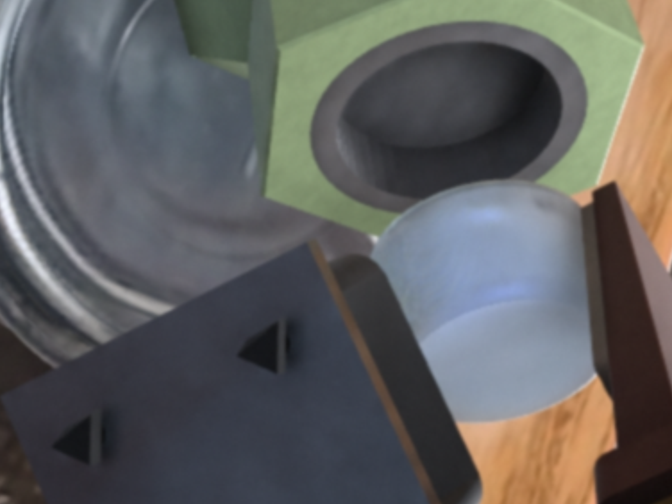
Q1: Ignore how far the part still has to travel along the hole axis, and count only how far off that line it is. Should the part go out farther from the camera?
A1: No
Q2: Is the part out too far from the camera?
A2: Yes
